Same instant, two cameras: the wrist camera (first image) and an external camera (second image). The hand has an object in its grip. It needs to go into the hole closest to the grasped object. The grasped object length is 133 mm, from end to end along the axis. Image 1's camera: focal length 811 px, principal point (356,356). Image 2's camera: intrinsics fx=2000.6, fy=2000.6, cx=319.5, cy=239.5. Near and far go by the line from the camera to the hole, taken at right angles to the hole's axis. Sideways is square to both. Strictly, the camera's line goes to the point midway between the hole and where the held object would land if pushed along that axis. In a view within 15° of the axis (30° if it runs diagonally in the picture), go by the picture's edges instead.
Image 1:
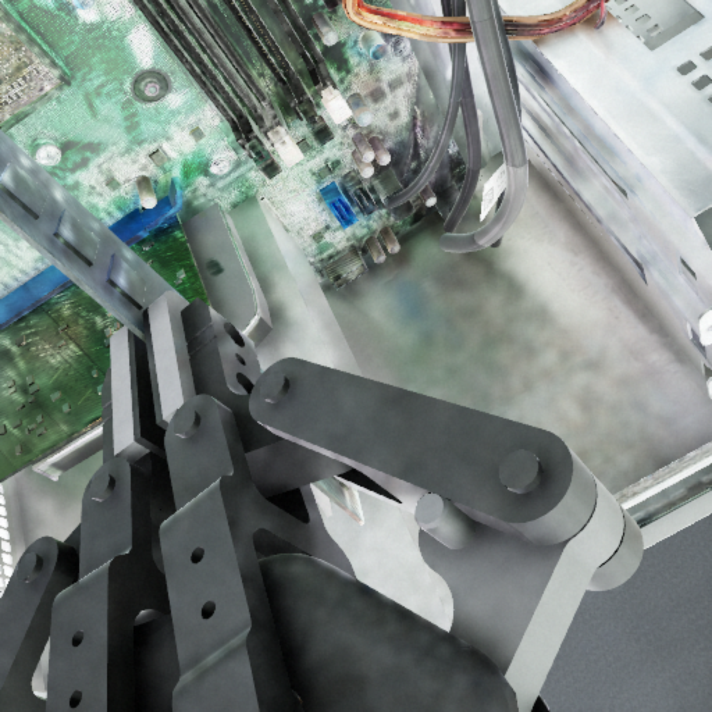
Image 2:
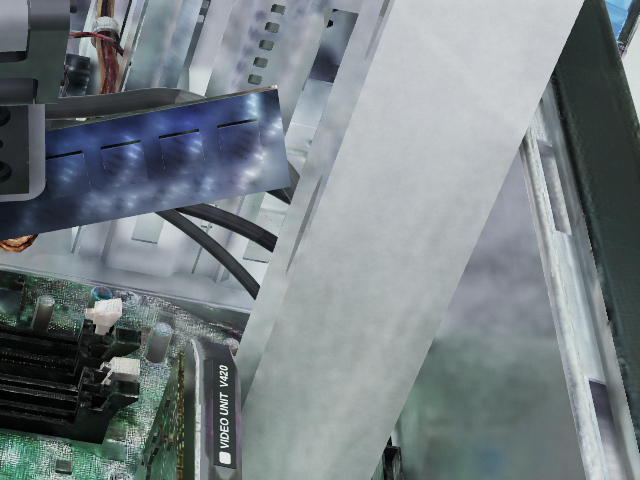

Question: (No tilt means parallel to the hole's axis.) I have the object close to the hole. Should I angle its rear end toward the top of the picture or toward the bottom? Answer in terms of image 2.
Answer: Top

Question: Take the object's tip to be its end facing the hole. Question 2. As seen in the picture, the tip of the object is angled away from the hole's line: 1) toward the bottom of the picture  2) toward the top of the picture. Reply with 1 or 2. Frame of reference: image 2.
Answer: 2

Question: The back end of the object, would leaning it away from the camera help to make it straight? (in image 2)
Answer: No

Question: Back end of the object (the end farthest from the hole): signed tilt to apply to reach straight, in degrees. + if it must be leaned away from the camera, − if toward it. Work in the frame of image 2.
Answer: -7.8°

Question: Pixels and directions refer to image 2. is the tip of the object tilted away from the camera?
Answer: no

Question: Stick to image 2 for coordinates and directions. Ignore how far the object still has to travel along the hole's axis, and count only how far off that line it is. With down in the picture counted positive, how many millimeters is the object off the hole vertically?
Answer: -19.4 mm

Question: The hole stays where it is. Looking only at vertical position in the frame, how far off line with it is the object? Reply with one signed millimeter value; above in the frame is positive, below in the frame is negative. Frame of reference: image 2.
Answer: +19.4 mm

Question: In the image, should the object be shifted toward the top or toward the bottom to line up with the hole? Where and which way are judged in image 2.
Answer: Toward the bottom
